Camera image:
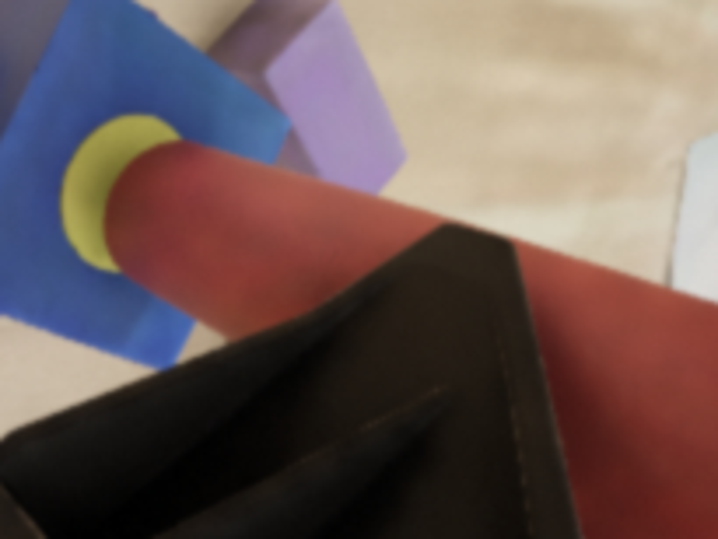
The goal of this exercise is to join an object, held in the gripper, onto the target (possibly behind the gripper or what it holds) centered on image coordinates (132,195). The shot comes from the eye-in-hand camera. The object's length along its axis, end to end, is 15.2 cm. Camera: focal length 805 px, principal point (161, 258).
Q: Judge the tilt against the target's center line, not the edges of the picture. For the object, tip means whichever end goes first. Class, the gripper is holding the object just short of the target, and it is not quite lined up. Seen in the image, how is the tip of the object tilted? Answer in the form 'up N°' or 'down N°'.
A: up 2°

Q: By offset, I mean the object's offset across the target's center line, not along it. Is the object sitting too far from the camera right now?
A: Yes

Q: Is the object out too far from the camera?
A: Yes

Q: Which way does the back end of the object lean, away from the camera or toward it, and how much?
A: Toward the camera, 3 degrees.
